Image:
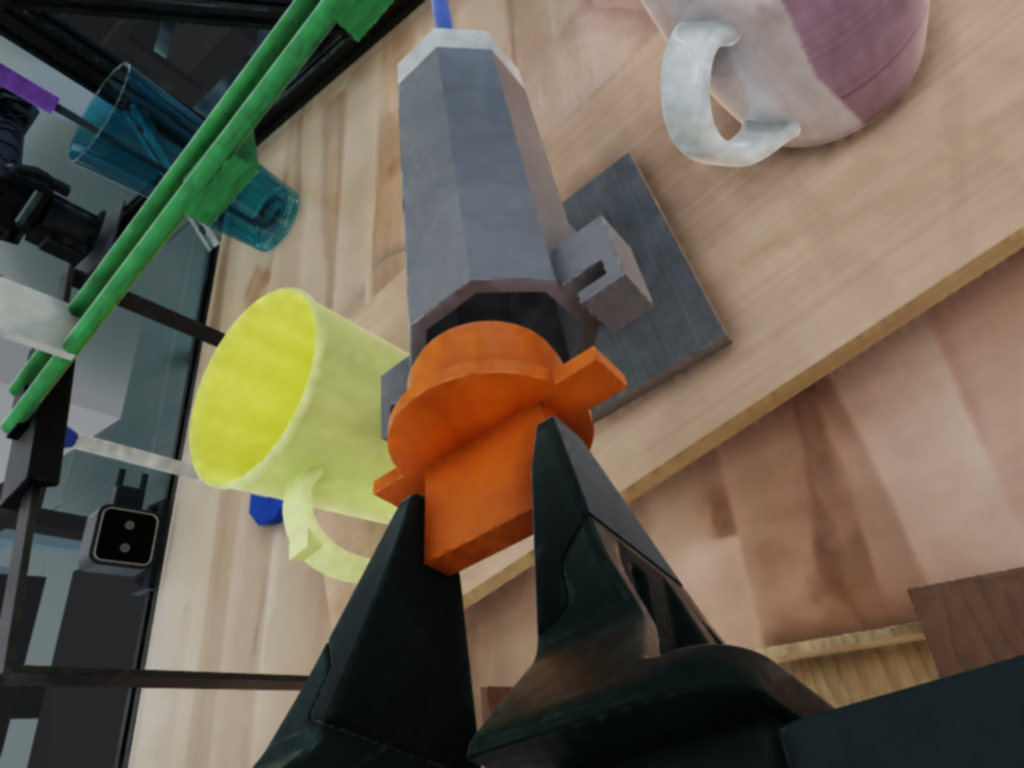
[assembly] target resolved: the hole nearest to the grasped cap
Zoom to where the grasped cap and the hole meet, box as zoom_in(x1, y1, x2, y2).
zoom_in(230, 210, 630, 610)
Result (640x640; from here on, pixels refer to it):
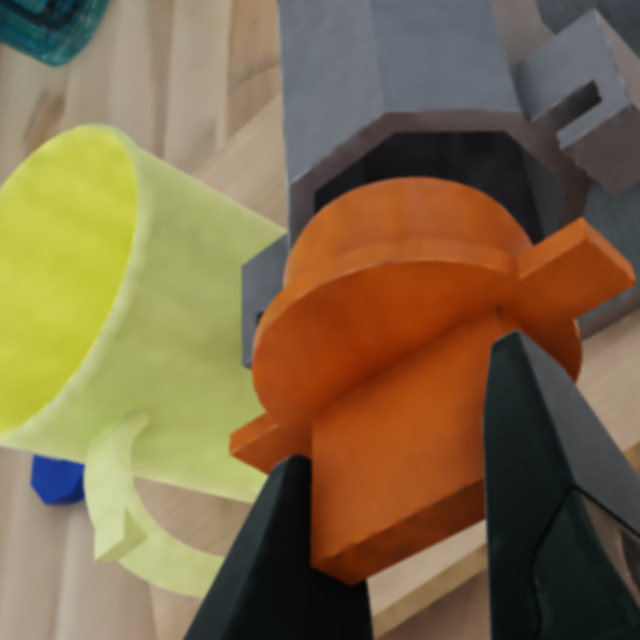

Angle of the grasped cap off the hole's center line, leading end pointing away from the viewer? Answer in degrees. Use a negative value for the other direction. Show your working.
Leading end at (410, 264)
30 mm back along its center line: (422, 422)
If it were straight, that would be at (434, 426)
The difference has a component of 5.3 px toward the viewer
At about 4.17 px/mm, that's 5.3 / 4.17 = 1.3 mm
Its back end leans asin(1.3 / 30) = 2° that way, so its leading end points away from the viewer
Answer: 2

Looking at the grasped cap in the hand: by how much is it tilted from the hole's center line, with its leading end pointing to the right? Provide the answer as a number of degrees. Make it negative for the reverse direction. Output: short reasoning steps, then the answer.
Leading end at (410, 264)
30 mm back along its center line: (422, 422)
If it were straight, that would be at (434, 426)
The difference has a component of 11.6 px to the left
At about 7.42 px/mm, that's 11.6 / 7.42 = 1.6 mm
Its back end leans asin(1.6 / 30) = 3° that way, so its leading end points to the right
Answer: 3

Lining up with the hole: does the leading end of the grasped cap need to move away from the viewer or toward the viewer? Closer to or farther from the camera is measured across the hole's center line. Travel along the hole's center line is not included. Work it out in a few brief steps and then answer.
Leading end at (410, 264), hole at (438, 227)
Gap along the axis ≈ 9.7 mm
Pushed straight in, it lands at (404, 220)
Its miss has a component of 12.6 px toward the viewer
Scale that way ≈ 4.37 px/mm
Offset = 12.6 / 4.37 = 2.9 mm
Answer: away

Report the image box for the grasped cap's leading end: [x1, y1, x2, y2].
[291, 173, 528, 341]

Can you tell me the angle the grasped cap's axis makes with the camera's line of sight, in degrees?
45°
